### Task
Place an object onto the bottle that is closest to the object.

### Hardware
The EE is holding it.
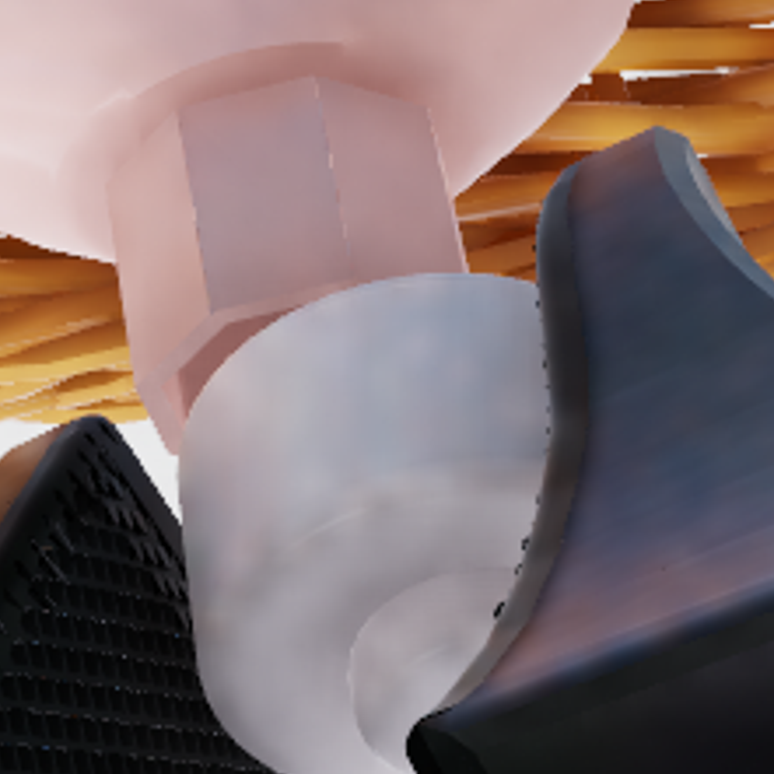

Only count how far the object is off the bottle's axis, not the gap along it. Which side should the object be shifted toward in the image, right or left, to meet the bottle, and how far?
Left, 4.9 mm
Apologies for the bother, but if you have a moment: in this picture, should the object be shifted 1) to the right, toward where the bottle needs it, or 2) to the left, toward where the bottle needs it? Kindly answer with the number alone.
2
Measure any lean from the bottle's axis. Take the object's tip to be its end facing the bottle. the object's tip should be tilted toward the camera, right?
yes
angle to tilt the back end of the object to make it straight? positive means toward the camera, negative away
-13°
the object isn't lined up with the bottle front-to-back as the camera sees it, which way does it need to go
back, away from the camera
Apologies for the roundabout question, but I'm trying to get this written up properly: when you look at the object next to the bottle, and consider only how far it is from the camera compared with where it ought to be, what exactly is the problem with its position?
It's too close to the camera
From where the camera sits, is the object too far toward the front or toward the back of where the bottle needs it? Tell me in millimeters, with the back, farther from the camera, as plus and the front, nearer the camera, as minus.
-6.3 mm
